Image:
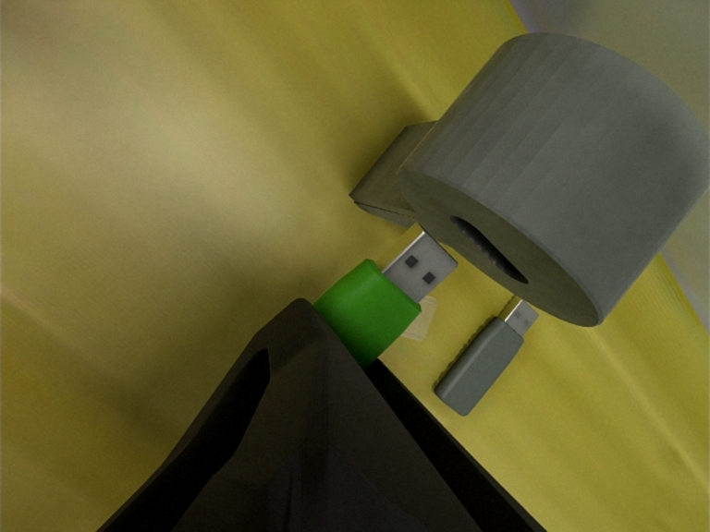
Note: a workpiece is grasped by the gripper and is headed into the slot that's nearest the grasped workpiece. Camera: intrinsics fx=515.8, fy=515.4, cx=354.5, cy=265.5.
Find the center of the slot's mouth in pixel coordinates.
(489, 250)

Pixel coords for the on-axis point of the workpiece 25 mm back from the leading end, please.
(348, 328)

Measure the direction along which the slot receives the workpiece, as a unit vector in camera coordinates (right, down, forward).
[0.64, -0.77, 0.03]

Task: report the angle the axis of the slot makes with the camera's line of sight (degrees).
77.5°

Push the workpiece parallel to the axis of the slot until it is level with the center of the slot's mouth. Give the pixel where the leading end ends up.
(454, 223)

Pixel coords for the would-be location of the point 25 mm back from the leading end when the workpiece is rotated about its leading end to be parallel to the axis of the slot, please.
(357, 342)

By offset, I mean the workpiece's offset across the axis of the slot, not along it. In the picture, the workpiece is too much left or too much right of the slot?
Too much left

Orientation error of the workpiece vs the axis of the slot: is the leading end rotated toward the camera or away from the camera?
Toward

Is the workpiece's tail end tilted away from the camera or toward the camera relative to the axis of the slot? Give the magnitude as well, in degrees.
Away, 10.8°

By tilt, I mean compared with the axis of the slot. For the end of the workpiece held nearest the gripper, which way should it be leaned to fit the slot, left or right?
right

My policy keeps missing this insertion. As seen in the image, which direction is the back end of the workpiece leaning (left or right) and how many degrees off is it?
Left, 8.0 degrees

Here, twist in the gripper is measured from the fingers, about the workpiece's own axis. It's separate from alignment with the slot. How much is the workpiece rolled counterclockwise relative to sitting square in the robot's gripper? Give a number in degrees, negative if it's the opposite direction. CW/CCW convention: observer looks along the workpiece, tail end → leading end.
-9.1
